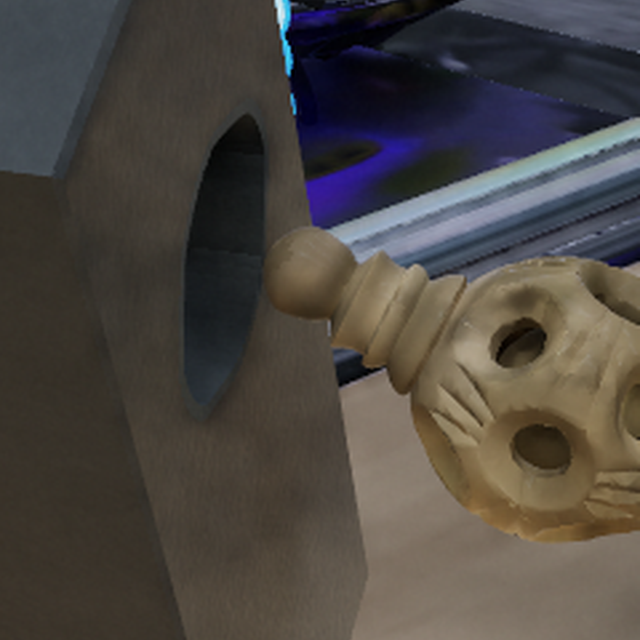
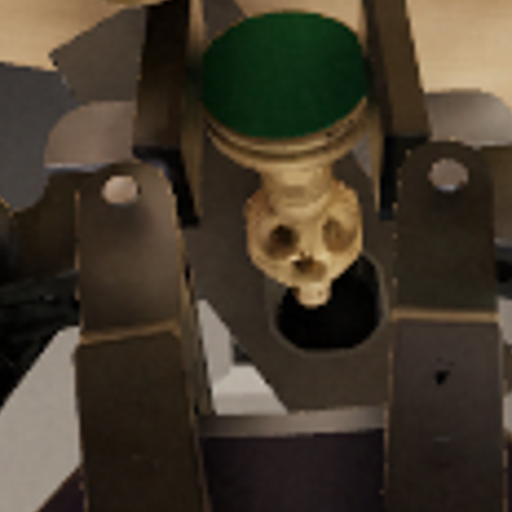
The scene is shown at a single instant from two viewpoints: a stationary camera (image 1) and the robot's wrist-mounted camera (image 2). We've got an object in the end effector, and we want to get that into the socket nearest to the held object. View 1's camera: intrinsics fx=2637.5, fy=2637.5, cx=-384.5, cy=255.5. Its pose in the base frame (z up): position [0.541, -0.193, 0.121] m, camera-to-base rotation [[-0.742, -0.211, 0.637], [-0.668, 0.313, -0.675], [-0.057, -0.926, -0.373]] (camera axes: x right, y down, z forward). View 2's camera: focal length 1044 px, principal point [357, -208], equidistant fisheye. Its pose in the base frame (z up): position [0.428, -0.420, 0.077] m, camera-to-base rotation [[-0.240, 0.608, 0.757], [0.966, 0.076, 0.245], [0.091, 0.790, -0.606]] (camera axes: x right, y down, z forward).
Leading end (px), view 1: [268, 254]
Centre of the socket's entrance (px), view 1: [225, 258]
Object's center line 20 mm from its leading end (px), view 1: [500, 368]
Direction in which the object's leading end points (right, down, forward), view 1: [-0.85, -0.45, 0.28]
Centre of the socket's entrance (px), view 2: [326, 298]
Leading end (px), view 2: [312, 295]
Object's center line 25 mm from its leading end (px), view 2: [302, 227]
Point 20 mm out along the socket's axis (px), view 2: [323, 280]
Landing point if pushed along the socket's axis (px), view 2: [313, 298]
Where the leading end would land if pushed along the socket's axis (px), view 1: [234, 249]
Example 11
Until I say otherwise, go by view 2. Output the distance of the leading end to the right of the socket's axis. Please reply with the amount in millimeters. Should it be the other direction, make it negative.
-2.6
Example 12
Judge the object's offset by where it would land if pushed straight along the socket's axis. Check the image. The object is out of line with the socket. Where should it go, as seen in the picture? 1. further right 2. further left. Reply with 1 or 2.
1
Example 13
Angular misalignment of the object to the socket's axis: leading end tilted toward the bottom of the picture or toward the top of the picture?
Down
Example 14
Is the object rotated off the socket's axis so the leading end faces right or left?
Right
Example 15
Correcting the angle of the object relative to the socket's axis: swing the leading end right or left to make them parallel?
Left
